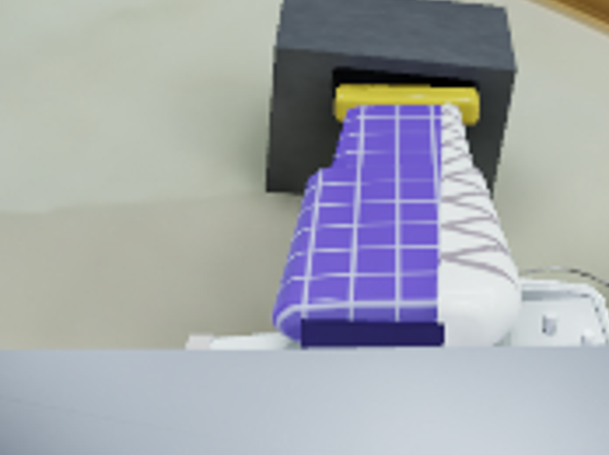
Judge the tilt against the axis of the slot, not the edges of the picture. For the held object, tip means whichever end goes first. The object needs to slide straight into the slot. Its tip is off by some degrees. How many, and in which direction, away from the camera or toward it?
7 degrees, away from the camera.
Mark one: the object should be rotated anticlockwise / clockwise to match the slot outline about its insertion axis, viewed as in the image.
clockwise
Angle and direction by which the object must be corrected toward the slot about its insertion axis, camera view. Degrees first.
5° clockwise
